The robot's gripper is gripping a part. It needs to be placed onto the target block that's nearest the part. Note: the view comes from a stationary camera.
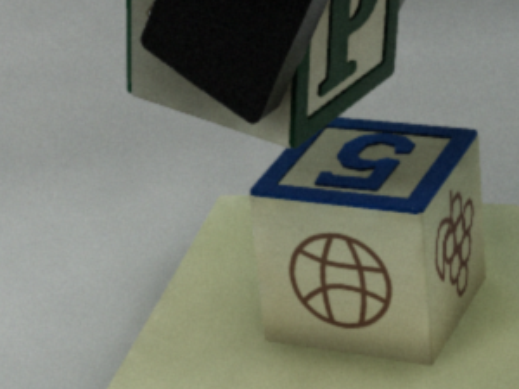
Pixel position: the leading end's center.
[261, 84]
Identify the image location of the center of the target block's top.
[364, 159]
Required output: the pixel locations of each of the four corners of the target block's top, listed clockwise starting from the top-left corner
[313, 114], [479, 128], [422, 210], [246, 191]
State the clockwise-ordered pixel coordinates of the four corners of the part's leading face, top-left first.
[126, 95], [233, 25], [394, 74], [293, 151]
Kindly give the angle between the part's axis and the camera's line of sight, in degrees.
62°
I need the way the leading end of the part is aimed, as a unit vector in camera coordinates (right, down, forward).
[0.01, 0.86, 0.50]
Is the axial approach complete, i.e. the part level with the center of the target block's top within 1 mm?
No
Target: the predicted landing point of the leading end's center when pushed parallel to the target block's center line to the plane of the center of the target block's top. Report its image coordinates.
[275, 215]
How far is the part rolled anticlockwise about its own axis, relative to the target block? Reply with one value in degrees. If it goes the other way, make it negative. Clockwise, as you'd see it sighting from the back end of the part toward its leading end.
-10
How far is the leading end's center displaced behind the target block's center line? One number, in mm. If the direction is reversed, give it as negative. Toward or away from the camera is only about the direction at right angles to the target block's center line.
-17
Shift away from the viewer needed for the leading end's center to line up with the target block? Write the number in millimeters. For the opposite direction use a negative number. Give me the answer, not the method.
17
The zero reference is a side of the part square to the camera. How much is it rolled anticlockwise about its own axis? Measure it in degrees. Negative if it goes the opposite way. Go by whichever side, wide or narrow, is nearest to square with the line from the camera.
-32
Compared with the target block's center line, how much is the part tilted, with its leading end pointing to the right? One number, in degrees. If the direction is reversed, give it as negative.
-7
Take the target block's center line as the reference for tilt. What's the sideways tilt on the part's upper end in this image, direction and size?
Right, 7°
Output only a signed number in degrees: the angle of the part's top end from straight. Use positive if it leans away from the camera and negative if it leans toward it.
-4
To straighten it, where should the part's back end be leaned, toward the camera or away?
It should be leaned away from the camera.
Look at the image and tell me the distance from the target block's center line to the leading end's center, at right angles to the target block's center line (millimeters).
23 mm
